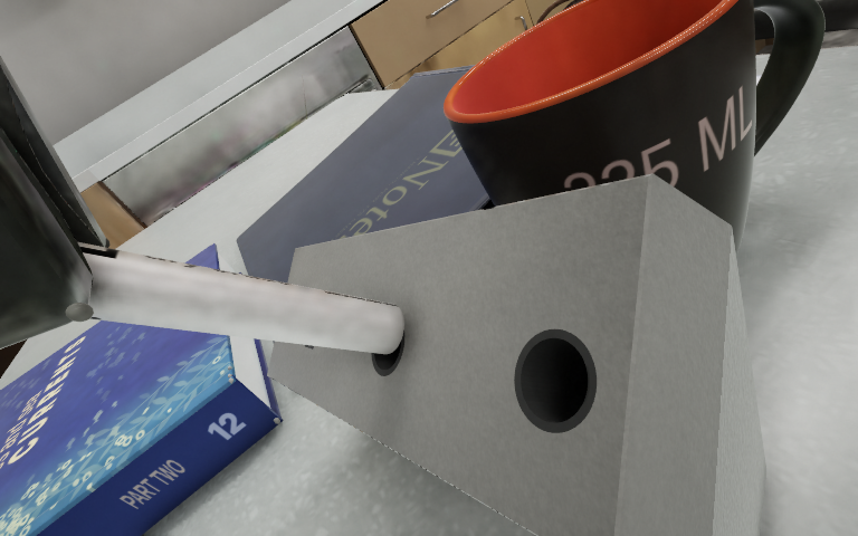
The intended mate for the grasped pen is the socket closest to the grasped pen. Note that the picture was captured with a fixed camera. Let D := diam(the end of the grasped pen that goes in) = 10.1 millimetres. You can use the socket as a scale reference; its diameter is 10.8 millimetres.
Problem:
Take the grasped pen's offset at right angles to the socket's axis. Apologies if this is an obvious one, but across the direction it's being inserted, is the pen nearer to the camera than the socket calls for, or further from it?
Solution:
nearer
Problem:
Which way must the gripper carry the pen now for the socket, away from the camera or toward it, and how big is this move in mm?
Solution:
Away from the camera, 4.4 mm.
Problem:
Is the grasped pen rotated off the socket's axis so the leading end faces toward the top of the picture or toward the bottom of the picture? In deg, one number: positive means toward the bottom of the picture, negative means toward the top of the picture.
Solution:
-1
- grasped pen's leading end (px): [392, 329]
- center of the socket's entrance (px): [387, 344]
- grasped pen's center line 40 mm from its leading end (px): [168, 293]
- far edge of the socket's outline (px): [375, 341]
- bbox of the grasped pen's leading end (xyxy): [379, 304, 406, 354]
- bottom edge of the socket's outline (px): [382, 369]
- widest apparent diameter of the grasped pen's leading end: 51 px
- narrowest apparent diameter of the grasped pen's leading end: 26 px
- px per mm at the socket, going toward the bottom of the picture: 4.8
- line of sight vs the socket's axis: 59°
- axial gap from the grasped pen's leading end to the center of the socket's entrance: 2.0 mm
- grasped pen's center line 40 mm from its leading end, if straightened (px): [169, 289]
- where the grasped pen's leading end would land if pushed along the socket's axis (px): [400, 330]
